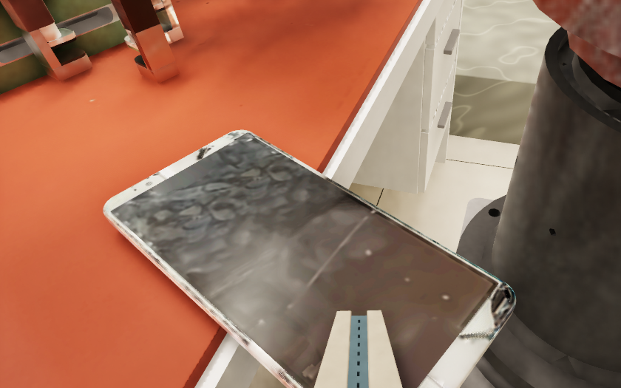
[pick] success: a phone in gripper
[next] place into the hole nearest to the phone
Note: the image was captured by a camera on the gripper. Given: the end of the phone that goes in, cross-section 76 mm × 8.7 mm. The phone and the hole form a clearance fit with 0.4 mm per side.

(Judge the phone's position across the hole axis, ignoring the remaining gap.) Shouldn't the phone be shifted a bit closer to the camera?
No
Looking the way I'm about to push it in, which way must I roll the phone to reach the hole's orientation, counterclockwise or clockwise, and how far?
Counterclockwise, 2°.
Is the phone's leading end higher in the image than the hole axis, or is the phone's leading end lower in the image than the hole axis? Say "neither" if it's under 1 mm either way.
Lower
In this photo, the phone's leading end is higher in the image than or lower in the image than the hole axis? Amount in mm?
Lower, 33.2 mm
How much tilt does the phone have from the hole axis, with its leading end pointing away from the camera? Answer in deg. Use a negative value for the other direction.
0
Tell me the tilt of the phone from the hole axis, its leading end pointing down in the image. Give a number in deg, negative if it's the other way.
-4
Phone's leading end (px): (178, 167)
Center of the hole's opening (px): (57, 33)
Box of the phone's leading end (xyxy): [105, 130, 237, 209]
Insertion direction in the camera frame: [-0.80, -0.43, 0.42]
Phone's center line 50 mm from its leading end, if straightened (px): (250, 211)
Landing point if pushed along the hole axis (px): (17, 71)
